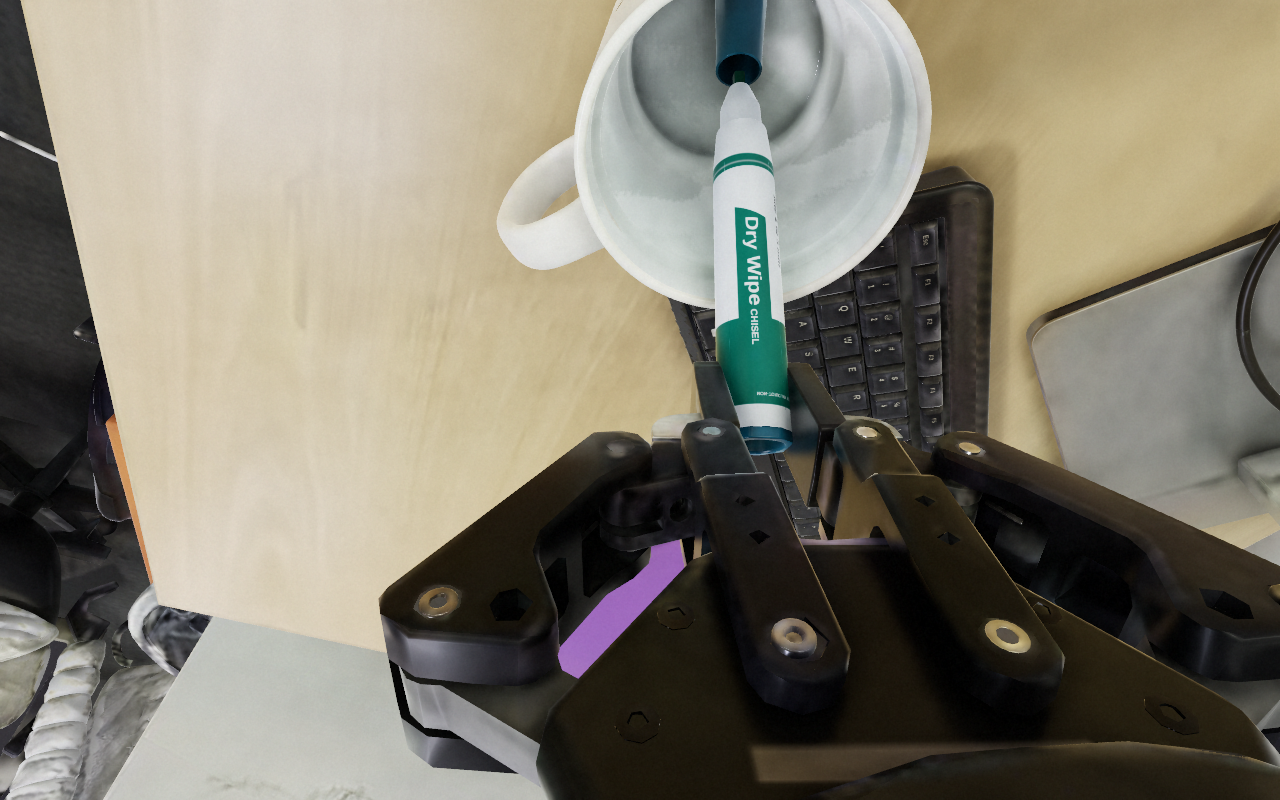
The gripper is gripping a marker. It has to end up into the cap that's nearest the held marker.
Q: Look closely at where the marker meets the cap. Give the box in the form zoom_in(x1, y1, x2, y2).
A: zoom_in(680, 20, 800, 140)
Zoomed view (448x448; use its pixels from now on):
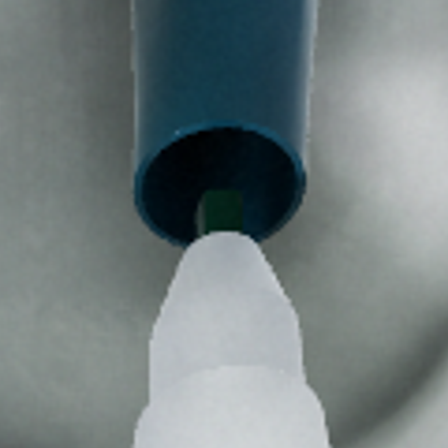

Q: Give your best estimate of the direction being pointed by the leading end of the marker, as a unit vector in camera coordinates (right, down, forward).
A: [0.01, -0.95, 0.30]

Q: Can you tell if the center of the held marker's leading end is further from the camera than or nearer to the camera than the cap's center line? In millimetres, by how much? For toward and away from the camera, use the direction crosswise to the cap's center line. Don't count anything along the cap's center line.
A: 0.1 mm further

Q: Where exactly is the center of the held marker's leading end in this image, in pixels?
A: (216, 196)

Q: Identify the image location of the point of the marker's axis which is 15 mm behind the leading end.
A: (222, 342)

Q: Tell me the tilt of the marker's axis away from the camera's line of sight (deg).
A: 46

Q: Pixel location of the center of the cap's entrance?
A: (219, 188)

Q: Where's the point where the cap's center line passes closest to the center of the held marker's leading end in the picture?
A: (218, 195)

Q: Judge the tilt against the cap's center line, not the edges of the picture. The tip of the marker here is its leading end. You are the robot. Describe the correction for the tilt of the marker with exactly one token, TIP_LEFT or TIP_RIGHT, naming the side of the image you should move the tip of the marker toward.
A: TIP_RIGHT

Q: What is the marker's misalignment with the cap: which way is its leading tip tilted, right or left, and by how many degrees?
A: Left, 3 degrees

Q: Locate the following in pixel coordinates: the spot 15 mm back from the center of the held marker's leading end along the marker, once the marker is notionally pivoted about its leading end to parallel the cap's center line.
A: (211, 346)

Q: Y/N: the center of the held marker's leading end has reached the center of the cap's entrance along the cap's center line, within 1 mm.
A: Yes

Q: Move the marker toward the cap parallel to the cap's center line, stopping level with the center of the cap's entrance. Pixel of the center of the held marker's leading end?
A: (216, 190)

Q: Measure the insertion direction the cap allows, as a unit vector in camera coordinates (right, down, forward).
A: [0.07, -0.96, 0.27]

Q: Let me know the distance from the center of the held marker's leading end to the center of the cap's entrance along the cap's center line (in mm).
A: 0.7
